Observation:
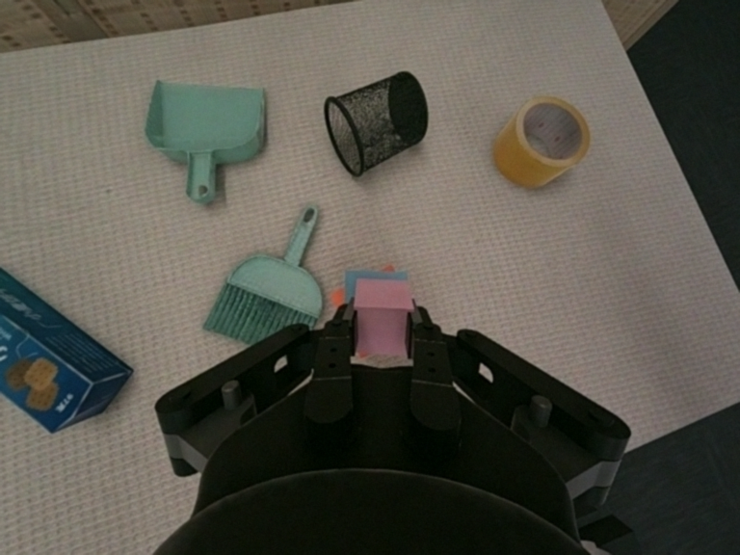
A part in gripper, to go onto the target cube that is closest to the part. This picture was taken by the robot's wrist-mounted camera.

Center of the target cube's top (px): (376, 302)
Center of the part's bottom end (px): (381, 301)
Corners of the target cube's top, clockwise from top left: (344, 270), (407, 271), (408, 336), (342, 335)
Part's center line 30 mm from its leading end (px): (381, 327)
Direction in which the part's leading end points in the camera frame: [0.06, -0.44, 0.90]
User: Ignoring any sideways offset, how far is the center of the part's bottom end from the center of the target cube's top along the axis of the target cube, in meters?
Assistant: Can't tell exactly from nearly end-on: probably 0.0000 to 0.0180 m. A side view would help.
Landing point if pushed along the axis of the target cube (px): (379, 302)
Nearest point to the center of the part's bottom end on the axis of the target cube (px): (378, 301)
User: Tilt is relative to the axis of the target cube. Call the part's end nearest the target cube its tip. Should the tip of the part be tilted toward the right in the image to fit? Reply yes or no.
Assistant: no
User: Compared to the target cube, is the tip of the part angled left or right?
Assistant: Right.
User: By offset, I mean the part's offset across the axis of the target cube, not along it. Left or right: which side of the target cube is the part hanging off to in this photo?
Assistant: right
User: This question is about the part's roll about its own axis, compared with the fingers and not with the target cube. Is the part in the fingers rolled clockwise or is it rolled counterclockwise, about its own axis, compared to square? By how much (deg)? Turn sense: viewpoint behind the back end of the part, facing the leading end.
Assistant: Clockwise, 0.2°
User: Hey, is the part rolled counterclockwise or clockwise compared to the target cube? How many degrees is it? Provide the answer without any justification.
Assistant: Counterclockwise, 1.2°
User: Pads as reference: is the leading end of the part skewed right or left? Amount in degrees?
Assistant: 0.0°
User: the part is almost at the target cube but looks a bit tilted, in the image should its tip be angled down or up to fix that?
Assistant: its tip should be angled down.
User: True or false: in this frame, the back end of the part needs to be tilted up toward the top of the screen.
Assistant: True
